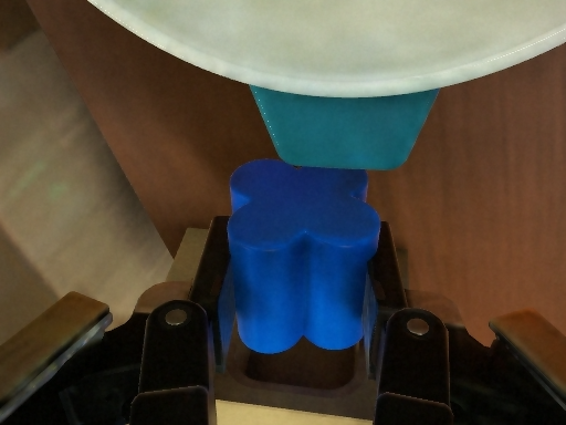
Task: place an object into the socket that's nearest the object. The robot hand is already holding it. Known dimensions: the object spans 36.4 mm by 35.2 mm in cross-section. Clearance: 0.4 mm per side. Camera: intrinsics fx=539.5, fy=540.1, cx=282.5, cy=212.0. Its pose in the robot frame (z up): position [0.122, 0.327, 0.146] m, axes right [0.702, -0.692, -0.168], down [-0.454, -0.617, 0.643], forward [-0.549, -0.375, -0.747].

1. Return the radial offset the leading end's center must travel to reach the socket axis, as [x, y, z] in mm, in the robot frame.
[0.2, -0.2, 0.4]

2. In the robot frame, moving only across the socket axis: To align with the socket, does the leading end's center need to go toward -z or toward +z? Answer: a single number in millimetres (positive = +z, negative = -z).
+0.4

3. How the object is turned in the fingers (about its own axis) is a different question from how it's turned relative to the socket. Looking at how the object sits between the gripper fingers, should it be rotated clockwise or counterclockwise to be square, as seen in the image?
Clockwise

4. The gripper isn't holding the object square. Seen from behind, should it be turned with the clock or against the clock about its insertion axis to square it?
It should be turned with the clock.

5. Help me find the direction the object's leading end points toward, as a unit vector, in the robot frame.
[-0.70, -0.72, 0.00]

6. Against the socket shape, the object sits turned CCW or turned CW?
CCW

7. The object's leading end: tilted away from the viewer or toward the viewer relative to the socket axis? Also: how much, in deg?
0°
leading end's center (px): (299, 302)
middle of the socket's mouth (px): (299, 334)
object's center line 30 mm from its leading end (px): (301, 226)
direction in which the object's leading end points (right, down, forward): [0.01, 0.76, 0.65]
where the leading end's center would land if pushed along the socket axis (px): (299, 333)
